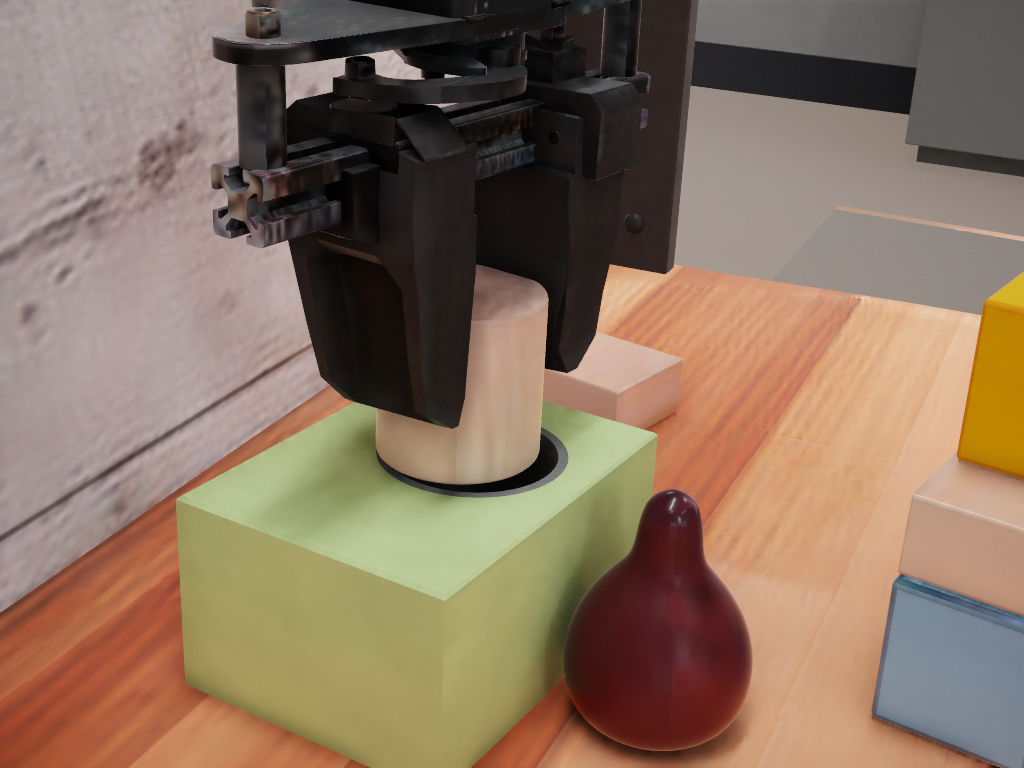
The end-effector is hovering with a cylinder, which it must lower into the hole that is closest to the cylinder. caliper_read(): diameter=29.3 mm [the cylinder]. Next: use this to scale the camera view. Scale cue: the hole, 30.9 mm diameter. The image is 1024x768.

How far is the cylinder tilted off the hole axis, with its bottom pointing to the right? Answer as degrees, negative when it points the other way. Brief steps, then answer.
Bottom at [457, 448]
10 mm back along its center line: [459, 397]
If it were straight, that would be at [459, 397]
The difference has a component of 0.1 px to the right
At about 5.67 px/mm, that's 0.1 / 5.67 = 0.0 mm
Its rear end leans asin(0.0 / 10) = 0° that way
Answer: 0
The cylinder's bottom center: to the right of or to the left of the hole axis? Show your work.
Bottom at [457, 448], hole at [472, 452]
Gap along the axis ≈ 0.9 mm
Pushed straight in, it lands at [457, 452]
Its miss has a component of 15.0 px to the left
Scale that way ≈ 5.57 px/mm
Offset = 15.0 / 5.57 = 2.7 mm
Answer: left
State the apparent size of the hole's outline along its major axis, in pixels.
172
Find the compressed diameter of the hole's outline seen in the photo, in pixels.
76
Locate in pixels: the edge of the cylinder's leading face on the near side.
[455, 486]
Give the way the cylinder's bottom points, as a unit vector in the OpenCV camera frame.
[-0.05, 0.92, 0.40]
